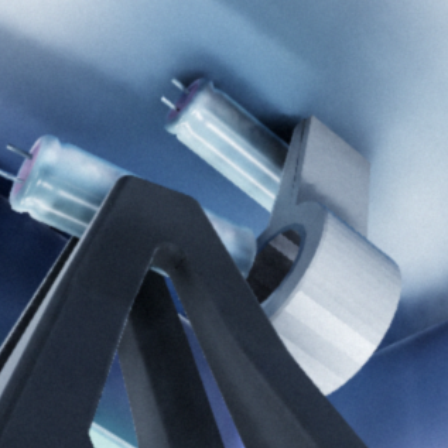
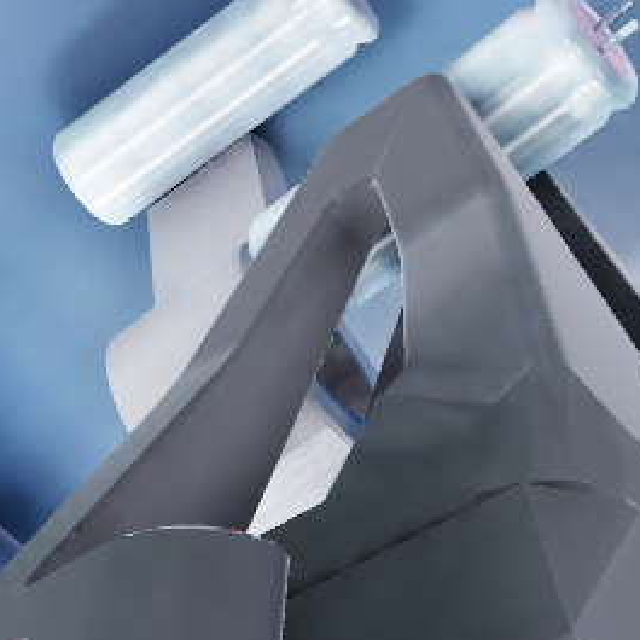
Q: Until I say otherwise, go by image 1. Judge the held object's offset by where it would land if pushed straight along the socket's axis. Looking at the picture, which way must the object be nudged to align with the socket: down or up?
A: Up

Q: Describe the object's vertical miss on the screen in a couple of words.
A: Too far down

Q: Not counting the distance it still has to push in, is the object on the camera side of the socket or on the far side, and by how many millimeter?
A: On the far side, 8.5 mm.

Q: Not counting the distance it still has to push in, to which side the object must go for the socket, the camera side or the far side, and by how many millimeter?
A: To the camera side, 8.5 mm.

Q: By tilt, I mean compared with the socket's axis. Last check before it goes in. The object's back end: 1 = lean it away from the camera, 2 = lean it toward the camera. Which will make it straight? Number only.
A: 1

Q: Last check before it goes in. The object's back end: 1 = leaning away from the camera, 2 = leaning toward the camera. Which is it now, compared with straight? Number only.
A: 2

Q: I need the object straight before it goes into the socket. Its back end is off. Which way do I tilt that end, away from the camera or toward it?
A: Away from the camera.

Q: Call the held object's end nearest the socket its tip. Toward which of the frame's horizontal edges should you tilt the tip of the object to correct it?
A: Toward the bottom edge
